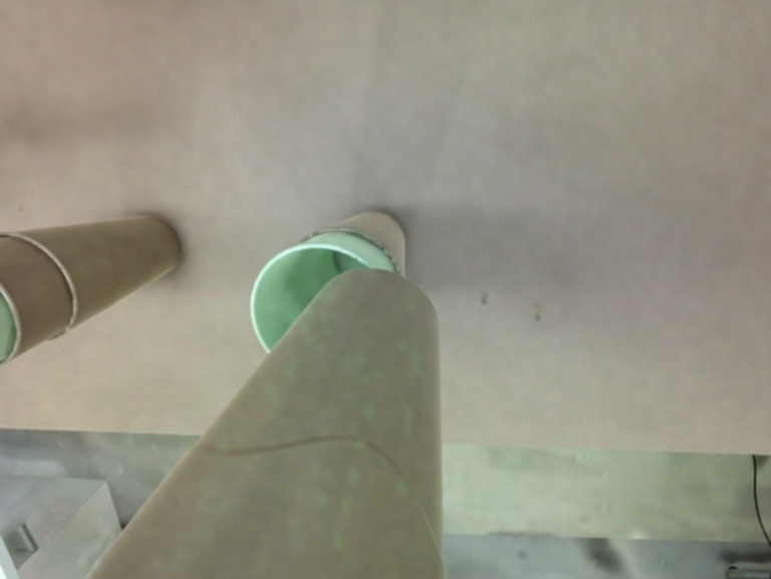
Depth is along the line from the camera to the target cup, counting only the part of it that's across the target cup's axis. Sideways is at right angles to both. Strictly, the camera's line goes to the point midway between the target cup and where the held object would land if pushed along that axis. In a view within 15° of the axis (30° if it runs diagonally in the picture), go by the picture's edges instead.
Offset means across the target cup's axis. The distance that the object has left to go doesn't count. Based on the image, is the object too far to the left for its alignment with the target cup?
No

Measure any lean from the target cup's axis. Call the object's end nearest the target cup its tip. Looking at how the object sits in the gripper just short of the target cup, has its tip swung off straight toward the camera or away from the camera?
Its tip has swung 11° toward the camera.

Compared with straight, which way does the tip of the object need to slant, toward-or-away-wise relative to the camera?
Away from the camera

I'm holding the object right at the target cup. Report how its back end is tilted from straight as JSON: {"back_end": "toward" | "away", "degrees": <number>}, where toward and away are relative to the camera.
{"back_end": "away", "degrees": 11}

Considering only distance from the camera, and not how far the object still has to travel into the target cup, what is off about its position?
It is too close to the camera
